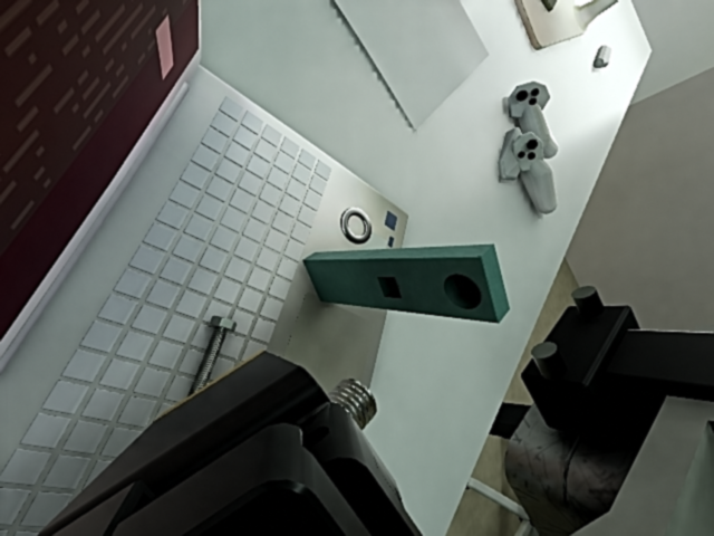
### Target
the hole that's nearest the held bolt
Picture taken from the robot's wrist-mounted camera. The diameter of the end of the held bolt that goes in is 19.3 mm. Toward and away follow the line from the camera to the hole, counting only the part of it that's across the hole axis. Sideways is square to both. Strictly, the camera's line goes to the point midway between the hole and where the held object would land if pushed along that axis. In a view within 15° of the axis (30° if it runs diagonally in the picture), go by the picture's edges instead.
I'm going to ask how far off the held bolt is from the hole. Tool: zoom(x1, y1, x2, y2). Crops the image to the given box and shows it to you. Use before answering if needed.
zoom(270, 190, 530, 450)
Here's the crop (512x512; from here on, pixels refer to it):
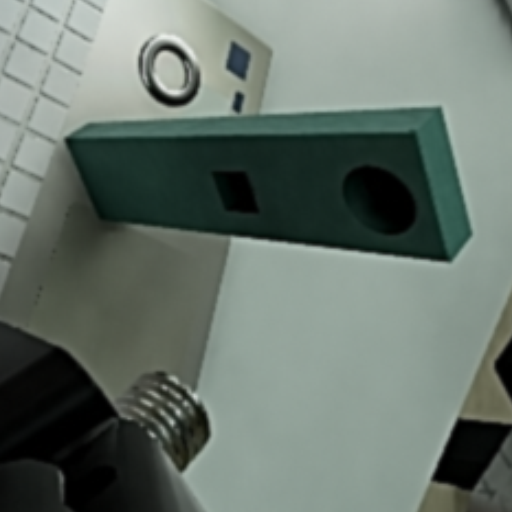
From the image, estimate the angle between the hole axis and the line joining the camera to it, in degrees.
44
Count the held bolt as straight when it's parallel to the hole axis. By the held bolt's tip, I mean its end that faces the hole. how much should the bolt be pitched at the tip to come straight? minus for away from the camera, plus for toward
+6°
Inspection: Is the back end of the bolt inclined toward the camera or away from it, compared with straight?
The back end is inclined 6° toward the camera.
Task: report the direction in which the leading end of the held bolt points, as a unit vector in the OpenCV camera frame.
[0.61, -0.41, 0.68]
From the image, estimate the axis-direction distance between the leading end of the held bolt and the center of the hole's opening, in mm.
86
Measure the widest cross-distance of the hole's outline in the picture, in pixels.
82
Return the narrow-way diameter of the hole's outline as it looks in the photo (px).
58
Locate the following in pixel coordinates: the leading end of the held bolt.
[177, 405]
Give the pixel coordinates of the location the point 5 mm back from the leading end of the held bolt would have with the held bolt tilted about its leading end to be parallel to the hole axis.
[161, 422]
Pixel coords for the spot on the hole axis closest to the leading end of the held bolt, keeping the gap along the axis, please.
[179, 407]
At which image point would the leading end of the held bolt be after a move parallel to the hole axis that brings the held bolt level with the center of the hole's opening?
[376, 199]
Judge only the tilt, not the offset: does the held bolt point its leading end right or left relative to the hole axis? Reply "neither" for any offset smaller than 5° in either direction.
neither
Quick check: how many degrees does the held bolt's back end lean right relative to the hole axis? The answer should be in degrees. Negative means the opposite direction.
1
